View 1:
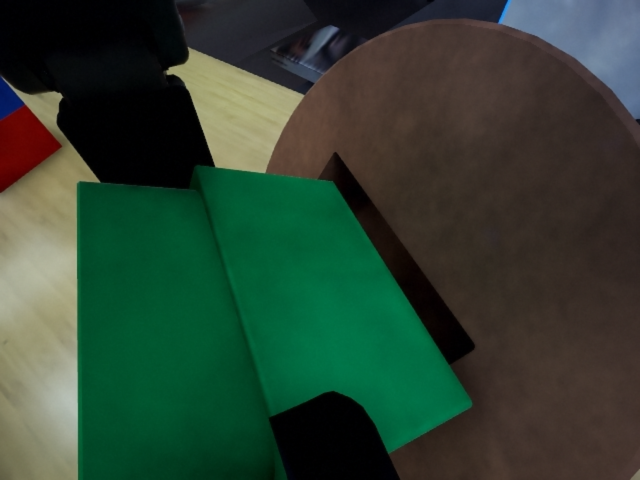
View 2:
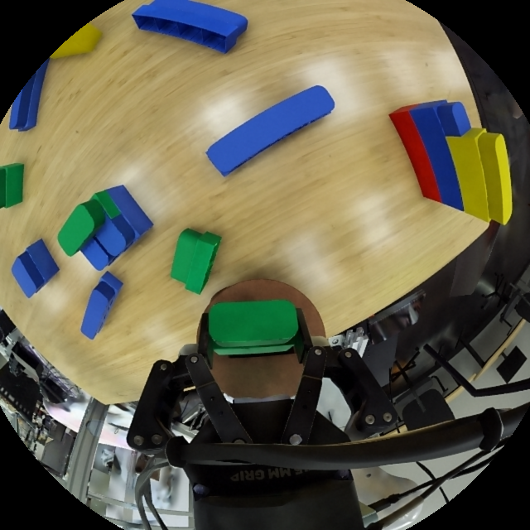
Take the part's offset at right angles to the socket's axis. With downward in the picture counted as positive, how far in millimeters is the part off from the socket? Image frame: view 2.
-1 mm

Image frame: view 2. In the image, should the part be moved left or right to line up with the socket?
Right

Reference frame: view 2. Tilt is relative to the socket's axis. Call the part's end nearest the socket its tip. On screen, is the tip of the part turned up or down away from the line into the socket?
down

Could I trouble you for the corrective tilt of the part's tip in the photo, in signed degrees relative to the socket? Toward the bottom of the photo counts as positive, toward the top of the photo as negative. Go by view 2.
-3°
